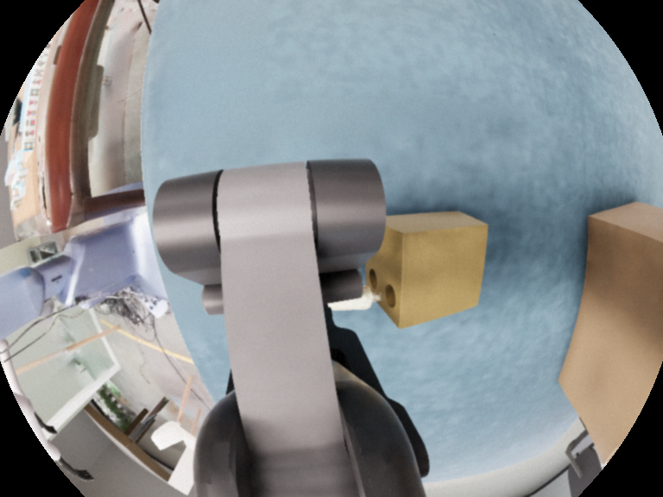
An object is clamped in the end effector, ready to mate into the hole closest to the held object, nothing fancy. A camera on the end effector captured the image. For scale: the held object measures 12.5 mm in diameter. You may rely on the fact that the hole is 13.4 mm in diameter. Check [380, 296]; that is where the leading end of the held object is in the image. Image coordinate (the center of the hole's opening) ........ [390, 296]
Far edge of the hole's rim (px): [386, 297]
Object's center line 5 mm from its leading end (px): [371, 297]
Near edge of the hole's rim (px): [395, 295]
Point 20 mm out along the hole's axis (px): [355, 302]
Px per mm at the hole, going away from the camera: 0.7
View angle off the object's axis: 83°
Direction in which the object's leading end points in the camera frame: [1.00, -0.04, -0.07]
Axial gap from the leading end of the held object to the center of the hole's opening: 6.6 mm
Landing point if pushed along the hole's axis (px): [391, 294]
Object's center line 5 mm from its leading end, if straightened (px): [372, 298]

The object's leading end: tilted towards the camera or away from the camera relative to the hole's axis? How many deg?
Towards, 13°

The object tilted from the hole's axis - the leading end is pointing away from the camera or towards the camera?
Towards

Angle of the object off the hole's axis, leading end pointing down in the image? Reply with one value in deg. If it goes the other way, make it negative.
+8

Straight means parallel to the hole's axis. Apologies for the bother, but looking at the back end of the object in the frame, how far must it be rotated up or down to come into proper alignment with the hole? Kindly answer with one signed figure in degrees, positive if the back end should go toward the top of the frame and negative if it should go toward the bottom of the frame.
-8°

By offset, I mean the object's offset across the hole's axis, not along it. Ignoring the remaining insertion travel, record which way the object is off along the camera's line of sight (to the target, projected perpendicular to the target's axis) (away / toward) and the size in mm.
Toward, 2.6 mm
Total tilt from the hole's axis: 15°
